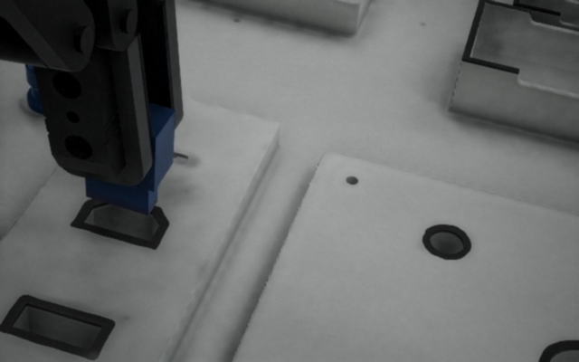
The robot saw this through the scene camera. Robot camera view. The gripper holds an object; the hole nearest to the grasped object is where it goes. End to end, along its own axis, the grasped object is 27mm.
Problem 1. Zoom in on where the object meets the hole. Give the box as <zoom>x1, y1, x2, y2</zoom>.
<zoom>60, 150, 210, 300</zoom>
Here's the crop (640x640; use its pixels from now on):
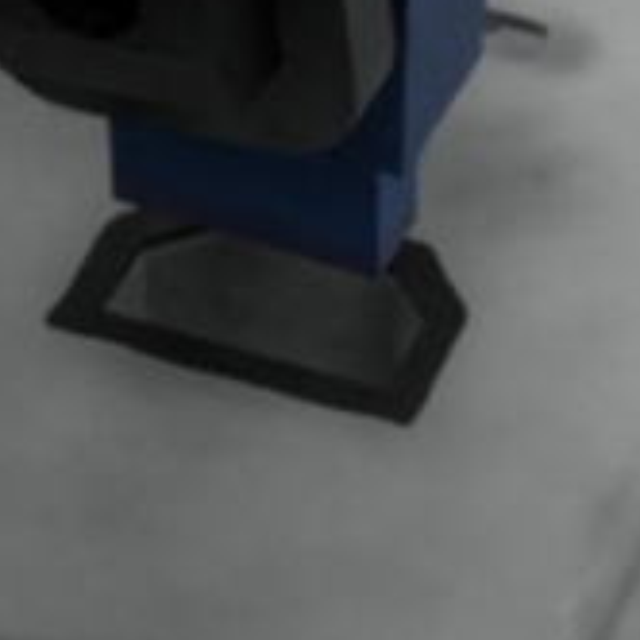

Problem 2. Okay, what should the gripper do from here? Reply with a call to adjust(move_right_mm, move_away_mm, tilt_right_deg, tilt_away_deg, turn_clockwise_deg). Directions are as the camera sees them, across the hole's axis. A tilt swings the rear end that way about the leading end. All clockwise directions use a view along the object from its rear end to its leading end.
adjust(0.1, 0.3, -2, 0, 0)
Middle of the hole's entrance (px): (278, 295)
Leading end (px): (272, 198)
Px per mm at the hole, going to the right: 17.0
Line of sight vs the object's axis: 47 deg
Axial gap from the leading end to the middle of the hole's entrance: 8 mm
